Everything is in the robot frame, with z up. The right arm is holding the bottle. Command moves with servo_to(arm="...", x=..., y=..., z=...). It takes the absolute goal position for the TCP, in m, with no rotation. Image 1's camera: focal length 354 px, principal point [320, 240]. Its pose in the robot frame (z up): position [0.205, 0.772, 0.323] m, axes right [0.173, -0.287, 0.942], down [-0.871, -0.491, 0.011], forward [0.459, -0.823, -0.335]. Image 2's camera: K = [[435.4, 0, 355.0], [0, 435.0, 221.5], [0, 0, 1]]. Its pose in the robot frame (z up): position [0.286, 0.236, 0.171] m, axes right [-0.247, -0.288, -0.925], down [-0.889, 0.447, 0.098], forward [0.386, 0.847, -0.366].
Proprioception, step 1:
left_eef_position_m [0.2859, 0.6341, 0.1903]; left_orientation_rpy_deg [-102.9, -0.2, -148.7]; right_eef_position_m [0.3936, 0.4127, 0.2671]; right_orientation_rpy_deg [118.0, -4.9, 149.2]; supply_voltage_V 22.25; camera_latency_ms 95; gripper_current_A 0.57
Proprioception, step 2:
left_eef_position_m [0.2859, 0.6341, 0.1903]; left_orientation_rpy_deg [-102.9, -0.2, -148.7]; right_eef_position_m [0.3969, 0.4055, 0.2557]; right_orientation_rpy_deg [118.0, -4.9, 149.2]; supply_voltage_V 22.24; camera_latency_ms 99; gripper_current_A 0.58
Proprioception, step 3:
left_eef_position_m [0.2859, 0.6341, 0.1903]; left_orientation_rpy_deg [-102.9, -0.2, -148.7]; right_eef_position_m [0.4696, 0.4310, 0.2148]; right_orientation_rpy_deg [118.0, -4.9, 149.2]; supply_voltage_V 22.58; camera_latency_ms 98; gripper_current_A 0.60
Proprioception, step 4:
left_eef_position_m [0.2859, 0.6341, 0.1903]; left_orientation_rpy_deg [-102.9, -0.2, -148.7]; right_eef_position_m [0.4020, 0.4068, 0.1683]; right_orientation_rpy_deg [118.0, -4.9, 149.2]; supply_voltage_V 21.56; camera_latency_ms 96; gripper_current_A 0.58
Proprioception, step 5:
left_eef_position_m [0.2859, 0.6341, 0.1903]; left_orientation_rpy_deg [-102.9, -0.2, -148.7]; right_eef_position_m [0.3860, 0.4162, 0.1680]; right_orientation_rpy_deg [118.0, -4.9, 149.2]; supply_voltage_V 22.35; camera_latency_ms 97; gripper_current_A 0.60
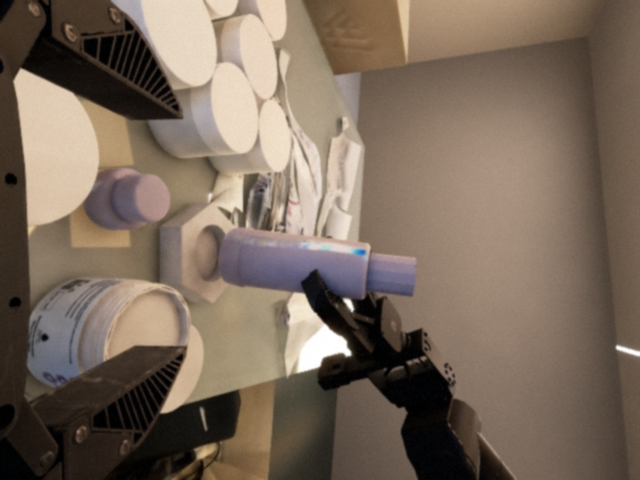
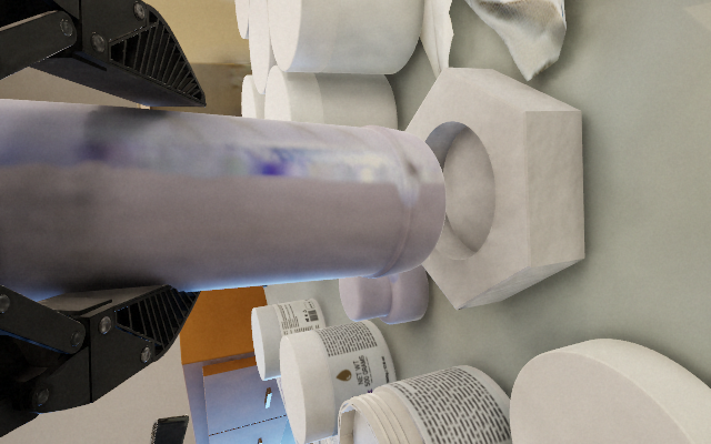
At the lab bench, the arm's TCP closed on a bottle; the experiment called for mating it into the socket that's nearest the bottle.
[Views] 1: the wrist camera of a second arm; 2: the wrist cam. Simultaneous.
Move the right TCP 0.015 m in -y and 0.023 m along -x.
servo_to(arm="right", x=0.3630, y=0.4012, z=0.1680)
